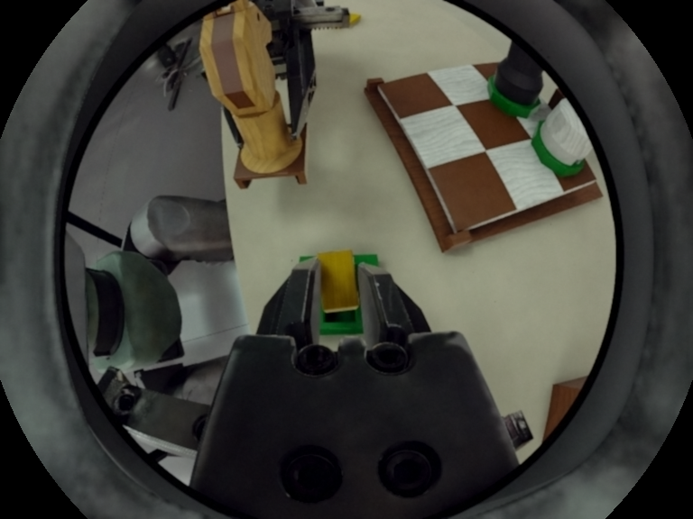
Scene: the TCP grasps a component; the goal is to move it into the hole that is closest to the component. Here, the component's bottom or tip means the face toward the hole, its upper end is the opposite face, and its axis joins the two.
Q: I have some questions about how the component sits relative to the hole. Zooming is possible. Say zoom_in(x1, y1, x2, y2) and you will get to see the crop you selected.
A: zoom_in(300, 250, 420, 370)
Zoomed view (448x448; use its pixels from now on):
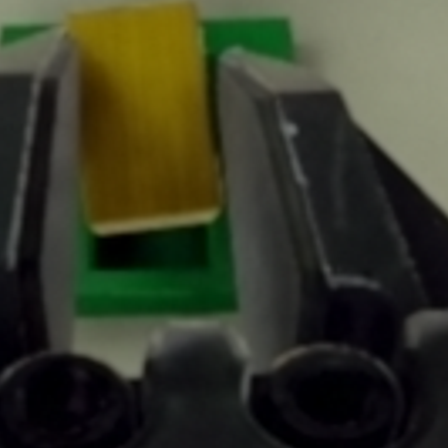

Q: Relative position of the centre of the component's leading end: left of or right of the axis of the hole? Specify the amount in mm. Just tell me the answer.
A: 0.7 mm left

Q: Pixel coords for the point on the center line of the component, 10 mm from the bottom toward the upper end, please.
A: x=142, y=115

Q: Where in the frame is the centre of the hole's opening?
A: x=148, y=171

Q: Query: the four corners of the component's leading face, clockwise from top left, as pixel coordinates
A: x=72, y=41, x=190, y=28, x=216, y=220, x=92, y=234

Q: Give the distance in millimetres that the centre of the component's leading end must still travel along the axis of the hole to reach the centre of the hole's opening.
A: Hard to tell from nearly end-on: about 0 to 13 mm. A look from the side would settle it.

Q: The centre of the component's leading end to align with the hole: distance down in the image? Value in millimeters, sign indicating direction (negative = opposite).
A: 4.6

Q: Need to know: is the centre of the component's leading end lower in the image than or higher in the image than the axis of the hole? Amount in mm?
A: 4.6 mm higher

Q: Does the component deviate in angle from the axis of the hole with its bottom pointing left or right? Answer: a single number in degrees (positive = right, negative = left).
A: -0.9

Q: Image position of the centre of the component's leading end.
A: x=142, y=129

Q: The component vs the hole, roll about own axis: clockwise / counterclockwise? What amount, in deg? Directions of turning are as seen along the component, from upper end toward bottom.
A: 5.1° counterclockwise

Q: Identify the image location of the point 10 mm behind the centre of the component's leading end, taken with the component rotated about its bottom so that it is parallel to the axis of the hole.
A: x=141, y=116

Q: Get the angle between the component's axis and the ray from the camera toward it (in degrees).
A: 9.7

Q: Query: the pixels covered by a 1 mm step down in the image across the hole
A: 7.1
